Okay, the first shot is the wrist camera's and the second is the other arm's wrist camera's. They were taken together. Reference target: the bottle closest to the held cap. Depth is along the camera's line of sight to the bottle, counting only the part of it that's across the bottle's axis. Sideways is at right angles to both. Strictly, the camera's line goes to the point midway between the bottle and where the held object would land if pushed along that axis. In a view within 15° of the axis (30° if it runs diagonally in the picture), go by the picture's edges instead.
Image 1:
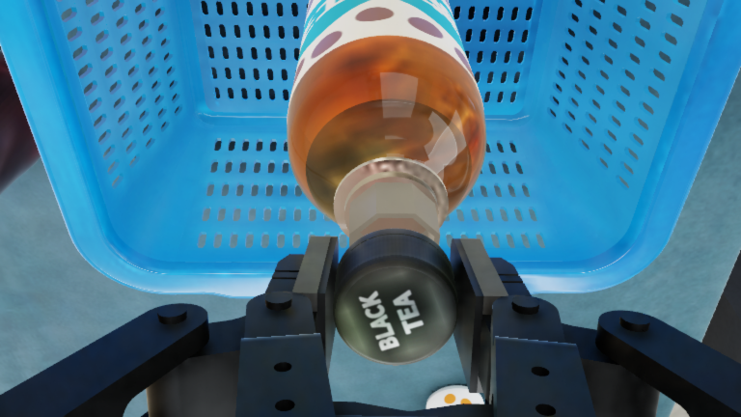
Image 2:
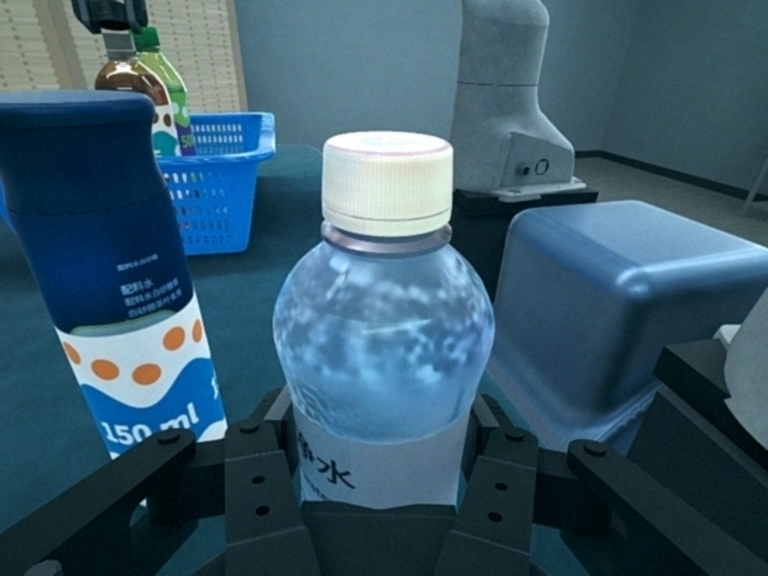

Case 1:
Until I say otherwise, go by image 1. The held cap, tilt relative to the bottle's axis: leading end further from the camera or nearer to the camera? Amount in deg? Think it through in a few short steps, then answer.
Leading end at (394, 281)
10 mm back along its center line: (395, 301)
If it were straight, that would be at (396, 310)
The difference has a component of 7.7 px nearer to the camera
At about 2.91 px/mm, that's 7.7 / 2.91 = 2.6 mm
Its rear end leans asin(2.6 / 10) = 15° that way, so its leading end points further from the camera
Final answer: Further, 15°
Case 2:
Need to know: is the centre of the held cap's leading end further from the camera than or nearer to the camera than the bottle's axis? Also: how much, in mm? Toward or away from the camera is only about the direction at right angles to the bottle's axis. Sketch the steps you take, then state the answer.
Image 1: leading end at (394, 281), bottle at (393, 248)
Image 2: leading end at (113, 25), bottle at (117, 33)
Let g be the gap along the axis, d the offset away from image 1's camera, and s the offset to the right in image 1
s ≈ -0.3 mm
In image 1 it looks 8.3 mm out along the axis: 0.66 g + 0.75 d = 8.3
In image 2 it looks 6.4 mm out along the axis: 1.0 g + 0.02 d = 6.4
Solving: g = 6.3 mm, d = 5.5 mm
Final answer: Further, 5.5 mm
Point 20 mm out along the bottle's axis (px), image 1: (397, 305)
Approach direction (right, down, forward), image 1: [-0.01, -0.61, 0.79]
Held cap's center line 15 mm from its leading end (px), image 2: (109, 6)
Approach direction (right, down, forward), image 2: [-0.03, 0.87, 0.49]
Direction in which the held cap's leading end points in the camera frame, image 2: [0.07, 0.96, 0.26]
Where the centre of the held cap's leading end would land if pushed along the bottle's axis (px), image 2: (115, 33)
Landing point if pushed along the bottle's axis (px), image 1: (393, 264)
